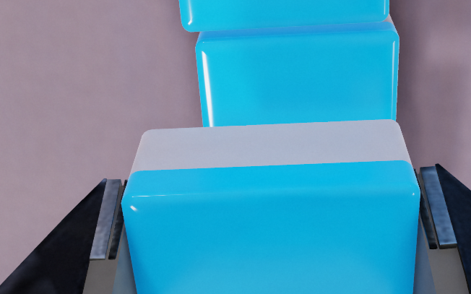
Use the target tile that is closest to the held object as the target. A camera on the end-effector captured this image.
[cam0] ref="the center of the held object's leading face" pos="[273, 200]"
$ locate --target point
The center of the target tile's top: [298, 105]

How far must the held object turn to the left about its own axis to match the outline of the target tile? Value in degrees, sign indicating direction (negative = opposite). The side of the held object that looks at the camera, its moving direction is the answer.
0.0
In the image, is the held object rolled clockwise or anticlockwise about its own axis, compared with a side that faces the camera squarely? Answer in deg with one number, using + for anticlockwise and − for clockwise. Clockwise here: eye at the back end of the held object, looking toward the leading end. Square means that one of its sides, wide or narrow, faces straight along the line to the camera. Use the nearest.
2.3
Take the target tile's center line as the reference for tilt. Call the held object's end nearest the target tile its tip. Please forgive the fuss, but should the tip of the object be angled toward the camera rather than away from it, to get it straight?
No
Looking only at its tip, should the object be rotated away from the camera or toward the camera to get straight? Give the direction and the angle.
Away from the camera, 1.9°
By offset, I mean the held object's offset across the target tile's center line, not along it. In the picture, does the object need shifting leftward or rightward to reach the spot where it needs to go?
It needs shifting rightward.
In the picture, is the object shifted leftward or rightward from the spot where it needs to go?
It's shifted leftward.
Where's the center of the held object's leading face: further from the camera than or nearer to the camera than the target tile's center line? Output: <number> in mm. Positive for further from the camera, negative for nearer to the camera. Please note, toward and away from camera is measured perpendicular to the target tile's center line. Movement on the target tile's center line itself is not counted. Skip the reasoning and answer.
2.2
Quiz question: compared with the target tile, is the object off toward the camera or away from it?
Away from it
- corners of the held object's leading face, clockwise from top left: [140, 127], [400, 116], [392, 265], [162, 273]
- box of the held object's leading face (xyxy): [140, 116, 400, 273]
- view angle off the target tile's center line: 22.4 degrees
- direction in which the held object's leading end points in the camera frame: [0.02, -0.55, 0.83]
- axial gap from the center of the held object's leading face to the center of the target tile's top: 46.2 mm
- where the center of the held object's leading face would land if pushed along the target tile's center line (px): [275, 113]
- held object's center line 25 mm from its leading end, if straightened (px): [271, 267]
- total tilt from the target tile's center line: 2.0 degrees
